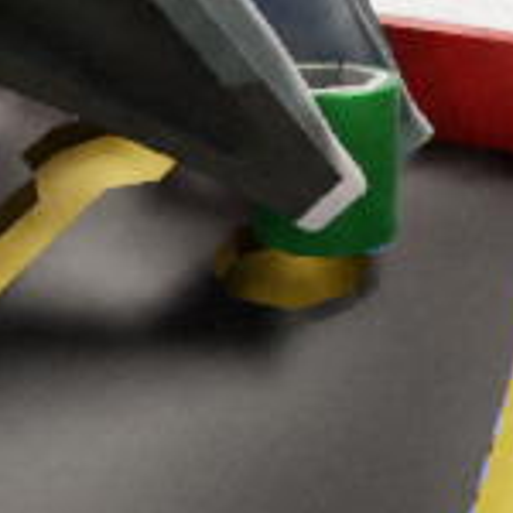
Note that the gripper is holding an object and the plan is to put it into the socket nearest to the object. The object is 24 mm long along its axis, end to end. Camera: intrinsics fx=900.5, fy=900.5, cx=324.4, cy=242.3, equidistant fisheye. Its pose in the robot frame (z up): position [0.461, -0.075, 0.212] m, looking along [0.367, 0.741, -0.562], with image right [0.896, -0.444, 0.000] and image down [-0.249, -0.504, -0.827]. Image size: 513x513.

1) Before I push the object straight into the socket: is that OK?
No. Swing the object's top 11 degrees toward the viewer, pivoting on its bottom. Shift the object 5 mm to the left. Then guide it straight in.
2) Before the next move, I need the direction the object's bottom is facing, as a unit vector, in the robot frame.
[-0.08, -0.17, -0.98]
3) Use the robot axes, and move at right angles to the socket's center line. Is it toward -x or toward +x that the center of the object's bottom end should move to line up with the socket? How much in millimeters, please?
-x, 5 mm
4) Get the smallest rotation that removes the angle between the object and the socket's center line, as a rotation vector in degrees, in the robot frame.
[10, -5, 0]
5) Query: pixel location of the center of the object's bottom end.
(325, 229)
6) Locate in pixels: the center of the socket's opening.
(290, 258)
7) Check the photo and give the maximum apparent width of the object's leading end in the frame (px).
142 px
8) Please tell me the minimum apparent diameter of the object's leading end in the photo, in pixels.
55 px
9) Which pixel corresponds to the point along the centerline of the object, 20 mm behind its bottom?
(324, 103)
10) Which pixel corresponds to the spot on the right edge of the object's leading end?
(396, 228)
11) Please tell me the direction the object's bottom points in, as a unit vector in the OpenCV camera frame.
[0.00, 0.92, 0.40]
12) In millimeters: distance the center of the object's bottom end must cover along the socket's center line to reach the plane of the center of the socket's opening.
6 mm
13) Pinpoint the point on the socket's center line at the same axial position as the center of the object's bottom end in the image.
(290, 228)
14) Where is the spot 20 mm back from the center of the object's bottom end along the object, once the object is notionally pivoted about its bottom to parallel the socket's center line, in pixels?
(325, 112)
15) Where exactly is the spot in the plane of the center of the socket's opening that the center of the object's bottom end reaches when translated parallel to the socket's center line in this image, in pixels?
(325, 259)
